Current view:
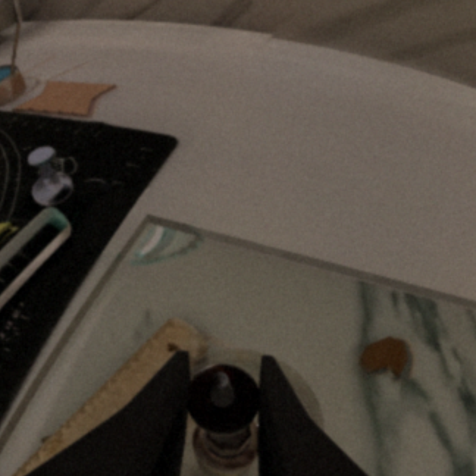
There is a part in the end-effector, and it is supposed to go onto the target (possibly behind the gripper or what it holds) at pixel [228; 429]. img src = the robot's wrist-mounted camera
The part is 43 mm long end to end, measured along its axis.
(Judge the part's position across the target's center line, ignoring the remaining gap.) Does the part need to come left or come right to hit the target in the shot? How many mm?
Right, 1.9 mm
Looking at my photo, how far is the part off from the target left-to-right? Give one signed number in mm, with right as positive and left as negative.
-1.9 mm
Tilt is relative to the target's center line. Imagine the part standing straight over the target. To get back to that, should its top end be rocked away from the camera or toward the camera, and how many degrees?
Away from the camera, 11 degrees.
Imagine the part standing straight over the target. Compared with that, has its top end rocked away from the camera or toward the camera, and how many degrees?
Toward the camera, 11 degrees.
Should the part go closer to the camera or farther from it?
Closer
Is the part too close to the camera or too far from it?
Too far
